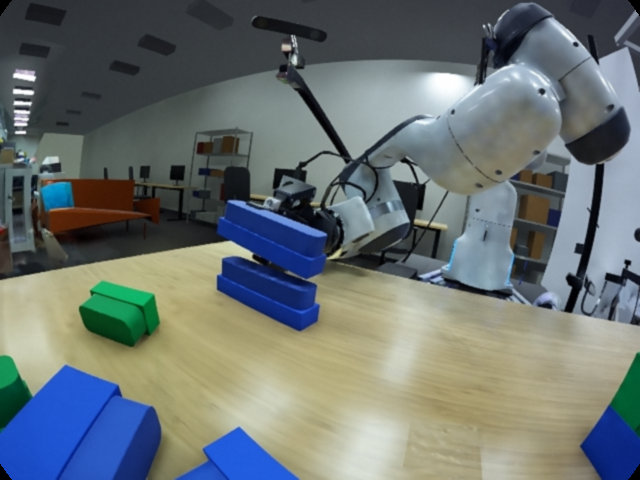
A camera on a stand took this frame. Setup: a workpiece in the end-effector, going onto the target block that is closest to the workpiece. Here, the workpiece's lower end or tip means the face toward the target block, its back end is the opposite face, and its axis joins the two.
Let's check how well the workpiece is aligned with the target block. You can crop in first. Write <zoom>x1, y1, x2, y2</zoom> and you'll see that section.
<zoom>170, 180, 340, 350</zoom>
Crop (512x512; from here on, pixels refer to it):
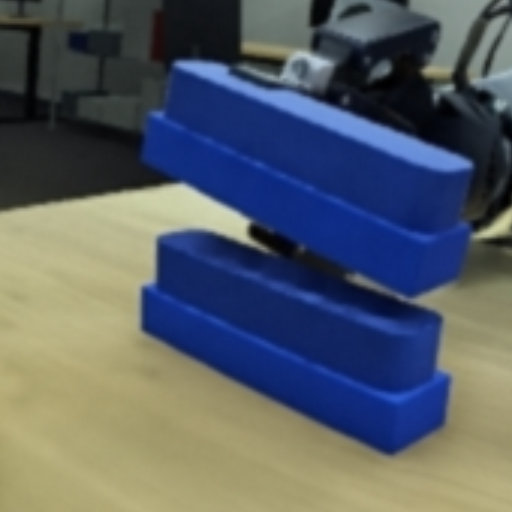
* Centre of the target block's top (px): [284, 273]
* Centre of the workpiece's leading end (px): [285, 215]
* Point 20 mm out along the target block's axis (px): [289, 218]
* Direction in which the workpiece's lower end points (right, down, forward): [-0.26, 0.93, 0.25]
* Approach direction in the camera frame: [-0.13, 0.98, 0.18]
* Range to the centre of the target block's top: 28.6 cm
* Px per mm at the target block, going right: 2.8
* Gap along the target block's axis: 19.2 mm
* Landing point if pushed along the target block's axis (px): [281, 267]
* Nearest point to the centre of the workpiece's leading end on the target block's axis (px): [288, 220]
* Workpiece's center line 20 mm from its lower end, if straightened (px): [290, 160]

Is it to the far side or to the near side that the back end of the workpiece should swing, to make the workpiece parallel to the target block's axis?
Far side

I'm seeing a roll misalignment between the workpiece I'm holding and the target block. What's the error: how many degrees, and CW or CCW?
4° CCW

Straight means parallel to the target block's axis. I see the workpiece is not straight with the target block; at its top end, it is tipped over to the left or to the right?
It is tipped to the right.

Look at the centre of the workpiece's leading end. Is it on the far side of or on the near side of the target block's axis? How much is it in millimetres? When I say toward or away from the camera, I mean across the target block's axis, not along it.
Unclear from this view: somewhere between 4.0 mm to the near side and 11.0 mm to the far side. A closer look or another angle would help.

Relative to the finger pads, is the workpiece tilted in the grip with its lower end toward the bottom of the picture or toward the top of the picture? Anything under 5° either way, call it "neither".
Down
